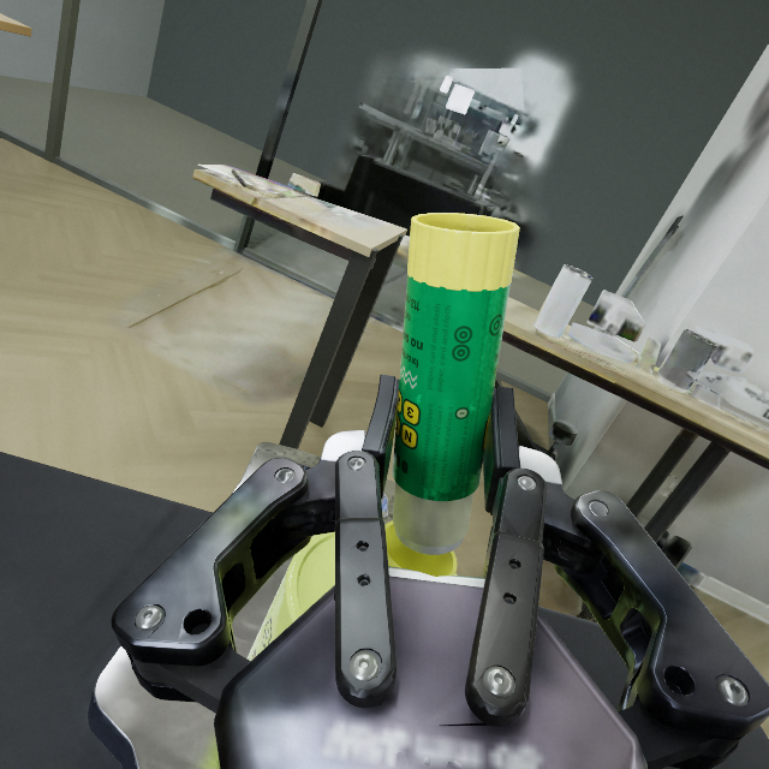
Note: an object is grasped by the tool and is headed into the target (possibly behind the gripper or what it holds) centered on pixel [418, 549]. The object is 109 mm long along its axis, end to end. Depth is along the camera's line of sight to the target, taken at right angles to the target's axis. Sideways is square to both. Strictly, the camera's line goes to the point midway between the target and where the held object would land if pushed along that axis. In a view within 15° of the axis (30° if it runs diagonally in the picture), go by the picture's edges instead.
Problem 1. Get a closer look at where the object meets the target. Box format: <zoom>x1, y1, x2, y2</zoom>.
<zoom>260, 360, 610, 710</zoom>
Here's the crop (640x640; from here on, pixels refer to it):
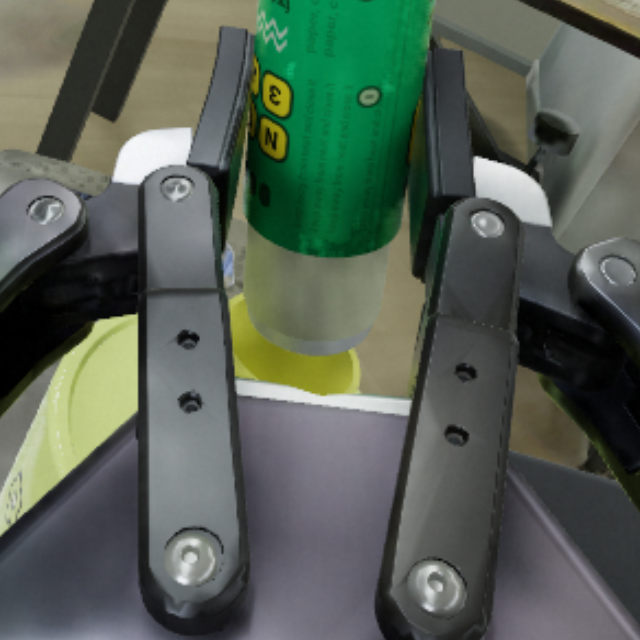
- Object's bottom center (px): [309, 314]

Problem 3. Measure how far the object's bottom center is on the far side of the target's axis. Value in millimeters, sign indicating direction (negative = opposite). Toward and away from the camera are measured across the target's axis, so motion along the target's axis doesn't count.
0.6
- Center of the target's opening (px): [290, 346]
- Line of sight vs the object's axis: 51°
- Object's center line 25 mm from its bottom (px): [321, 208]
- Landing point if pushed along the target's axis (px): [292, 345]
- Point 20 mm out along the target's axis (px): [331, 273]
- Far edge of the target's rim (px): [310, 310]

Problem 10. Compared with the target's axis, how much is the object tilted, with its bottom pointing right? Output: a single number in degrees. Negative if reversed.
18

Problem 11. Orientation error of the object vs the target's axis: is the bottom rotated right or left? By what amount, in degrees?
18° right
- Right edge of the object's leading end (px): [370, 333]
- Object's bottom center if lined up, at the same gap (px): [307, 315]
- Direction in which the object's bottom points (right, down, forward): [-0.06, 0.90, 0.43]
